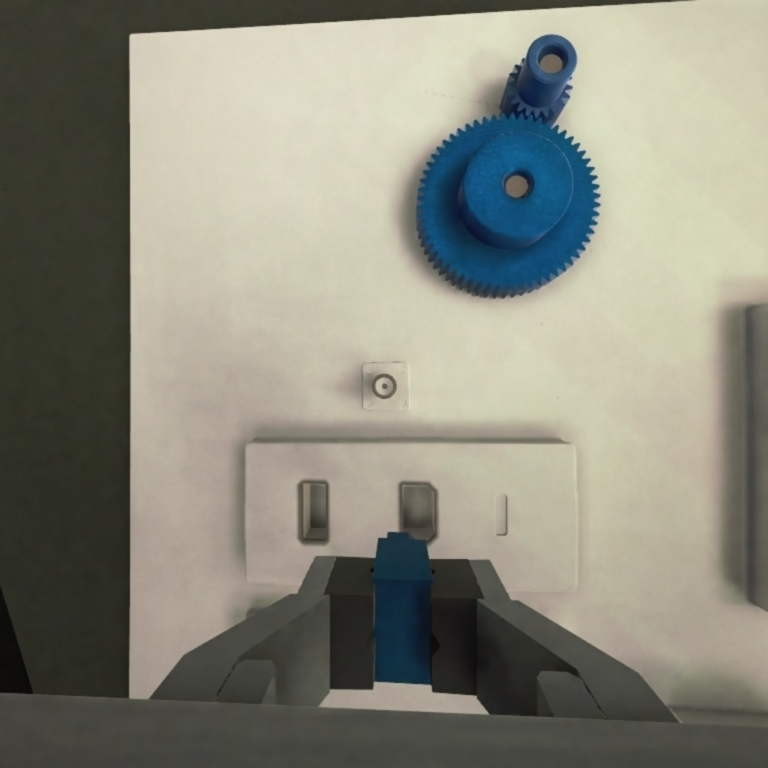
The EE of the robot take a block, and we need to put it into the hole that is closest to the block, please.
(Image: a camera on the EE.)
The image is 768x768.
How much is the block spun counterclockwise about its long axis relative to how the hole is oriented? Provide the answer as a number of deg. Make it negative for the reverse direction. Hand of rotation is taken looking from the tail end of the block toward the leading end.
-1

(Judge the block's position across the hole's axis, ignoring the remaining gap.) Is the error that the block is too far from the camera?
Yes

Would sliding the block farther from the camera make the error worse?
Yes
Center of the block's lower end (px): (401, 562)
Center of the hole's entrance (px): (418, 513)
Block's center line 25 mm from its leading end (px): (403, 629)
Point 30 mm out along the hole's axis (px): (424, 556)
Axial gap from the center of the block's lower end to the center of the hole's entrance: 26.5 mm
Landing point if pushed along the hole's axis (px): (401, 523)
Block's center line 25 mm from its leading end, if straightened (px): (401, 626)
